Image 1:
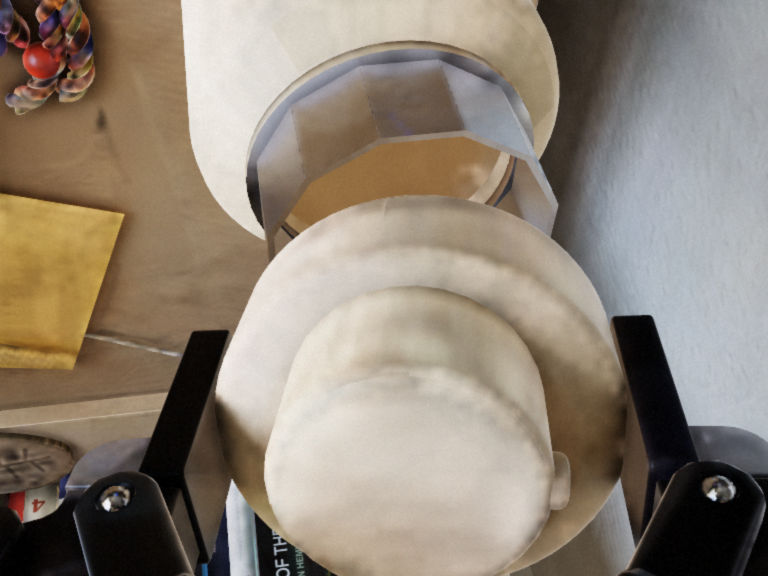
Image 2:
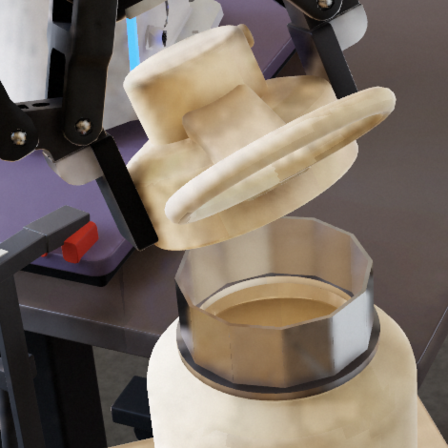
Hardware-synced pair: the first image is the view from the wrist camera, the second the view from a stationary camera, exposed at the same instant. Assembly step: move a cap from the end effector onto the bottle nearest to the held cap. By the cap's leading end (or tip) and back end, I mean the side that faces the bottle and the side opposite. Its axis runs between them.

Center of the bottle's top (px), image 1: [413, 247]
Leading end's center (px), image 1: [423, 362]
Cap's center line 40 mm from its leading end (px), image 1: [413, 508]
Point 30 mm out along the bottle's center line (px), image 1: [445, 358]
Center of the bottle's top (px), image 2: [272, 270]
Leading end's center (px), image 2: [254, 194]
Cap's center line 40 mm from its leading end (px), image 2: [200, 80]
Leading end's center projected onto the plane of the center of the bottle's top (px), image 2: [260, 273]
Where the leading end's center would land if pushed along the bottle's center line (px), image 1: [393, 250]

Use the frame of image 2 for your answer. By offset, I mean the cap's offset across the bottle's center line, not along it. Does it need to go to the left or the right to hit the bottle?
right

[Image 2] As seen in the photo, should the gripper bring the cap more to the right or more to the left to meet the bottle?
It should bring it more to the right.

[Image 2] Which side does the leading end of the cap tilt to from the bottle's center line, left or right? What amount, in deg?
Right, 20°

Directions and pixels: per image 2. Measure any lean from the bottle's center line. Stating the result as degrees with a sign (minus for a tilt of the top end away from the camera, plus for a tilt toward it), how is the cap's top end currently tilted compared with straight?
-15°

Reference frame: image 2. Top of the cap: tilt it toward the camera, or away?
Toward

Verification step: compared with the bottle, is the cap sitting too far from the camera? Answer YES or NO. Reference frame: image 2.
NO

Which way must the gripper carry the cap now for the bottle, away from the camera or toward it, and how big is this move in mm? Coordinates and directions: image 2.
Away from the camera, 1.4 mm.
